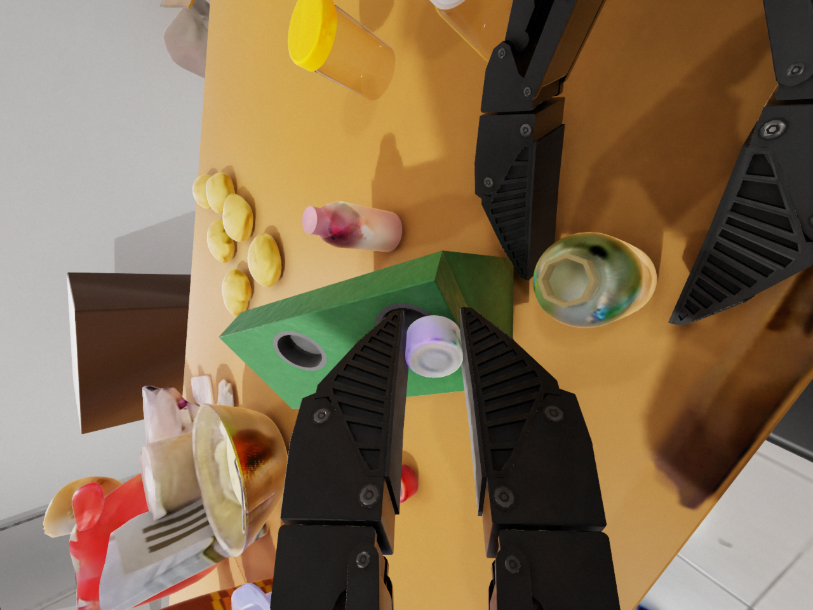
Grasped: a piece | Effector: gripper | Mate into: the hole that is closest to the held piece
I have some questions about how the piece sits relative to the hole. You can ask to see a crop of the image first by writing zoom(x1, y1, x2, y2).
zoom(360, 230, 550, 420)
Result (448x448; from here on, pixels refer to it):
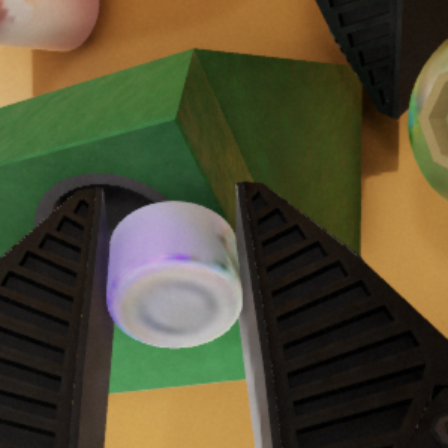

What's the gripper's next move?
Swing the piece's rear end 9° left and 3° farther from the camera, pivoting on its leading end. Move the piece 12 mm left and 6 mm farther from the camera. Then guide it straight in.
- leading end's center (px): [172, 245]
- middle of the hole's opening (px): [111, 235]
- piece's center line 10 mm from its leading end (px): [173, 285]
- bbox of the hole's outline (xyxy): [48, 184, 177, 281]
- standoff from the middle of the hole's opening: 4 mm
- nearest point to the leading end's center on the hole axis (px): [107, 250]
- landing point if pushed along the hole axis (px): [176, 229]
